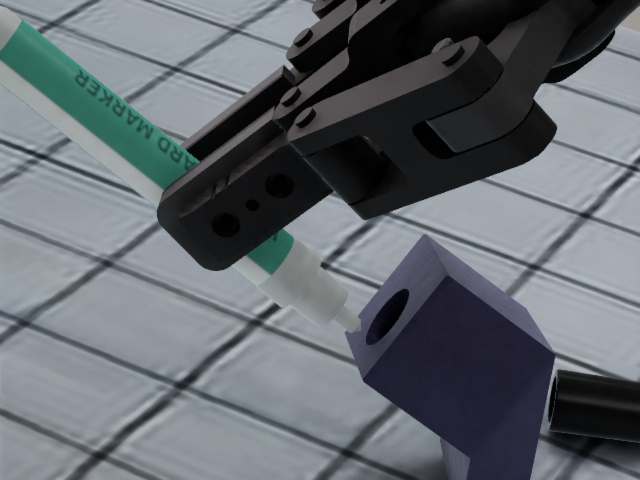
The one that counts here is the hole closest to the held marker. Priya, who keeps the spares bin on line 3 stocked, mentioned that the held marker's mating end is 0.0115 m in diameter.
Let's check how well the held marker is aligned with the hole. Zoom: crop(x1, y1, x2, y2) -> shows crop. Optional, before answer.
crop(240, 190, 480, 430)
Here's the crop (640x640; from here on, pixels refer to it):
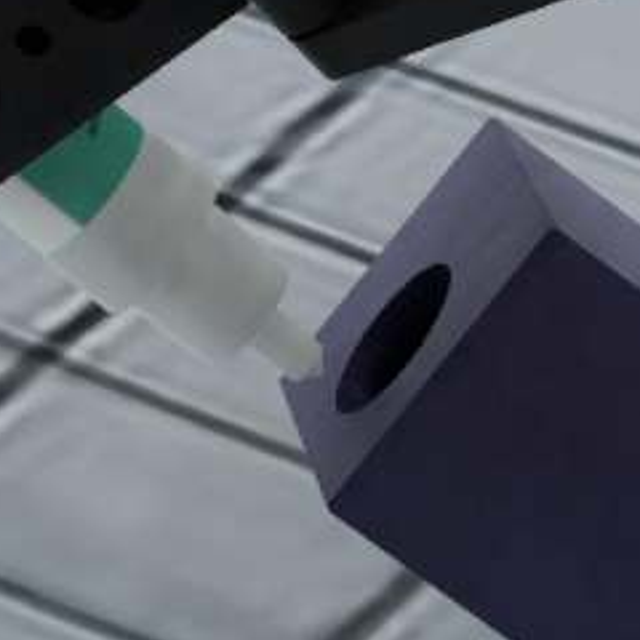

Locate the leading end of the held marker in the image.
(323, 375)

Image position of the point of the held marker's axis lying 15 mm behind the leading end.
(196, 274)

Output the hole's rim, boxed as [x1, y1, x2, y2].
[335, 263, 450, 414]

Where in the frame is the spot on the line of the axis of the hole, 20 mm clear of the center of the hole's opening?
(215, 209)

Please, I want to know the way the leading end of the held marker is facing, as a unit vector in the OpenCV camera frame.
[0.75, 0.60, 0.27]

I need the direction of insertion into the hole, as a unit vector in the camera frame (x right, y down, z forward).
[0.78, 0.57, 0.25]

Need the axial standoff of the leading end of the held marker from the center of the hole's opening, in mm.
2.3 mm

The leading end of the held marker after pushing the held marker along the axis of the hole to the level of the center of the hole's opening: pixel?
(343, 390)

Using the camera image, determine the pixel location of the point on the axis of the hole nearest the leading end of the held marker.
(372, 324)

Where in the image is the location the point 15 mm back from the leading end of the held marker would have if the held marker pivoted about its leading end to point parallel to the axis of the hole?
(190, 279)

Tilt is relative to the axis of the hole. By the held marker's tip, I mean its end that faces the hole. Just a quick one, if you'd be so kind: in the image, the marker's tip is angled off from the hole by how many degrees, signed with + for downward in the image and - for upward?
+3°

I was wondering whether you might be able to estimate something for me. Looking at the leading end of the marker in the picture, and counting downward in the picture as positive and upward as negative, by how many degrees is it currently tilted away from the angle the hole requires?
+3°

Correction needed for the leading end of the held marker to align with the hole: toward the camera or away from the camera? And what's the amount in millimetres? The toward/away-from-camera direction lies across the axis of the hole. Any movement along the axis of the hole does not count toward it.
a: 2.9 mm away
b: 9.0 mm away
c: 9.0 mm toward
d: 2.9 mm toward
d

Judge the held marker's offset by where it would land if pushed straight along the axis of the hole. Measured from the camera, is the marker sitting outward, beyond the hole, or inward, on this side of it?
Outward

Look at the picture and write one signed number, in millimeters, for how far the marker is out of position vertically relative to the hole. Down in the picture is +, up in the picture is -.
+6.2 mm

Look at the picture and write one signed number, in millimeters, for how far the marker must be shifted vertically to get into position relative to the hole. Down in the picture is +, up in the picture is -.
-6.2 mm

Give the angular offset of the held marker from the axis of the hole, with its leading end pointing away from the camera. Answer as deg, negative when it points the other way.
1
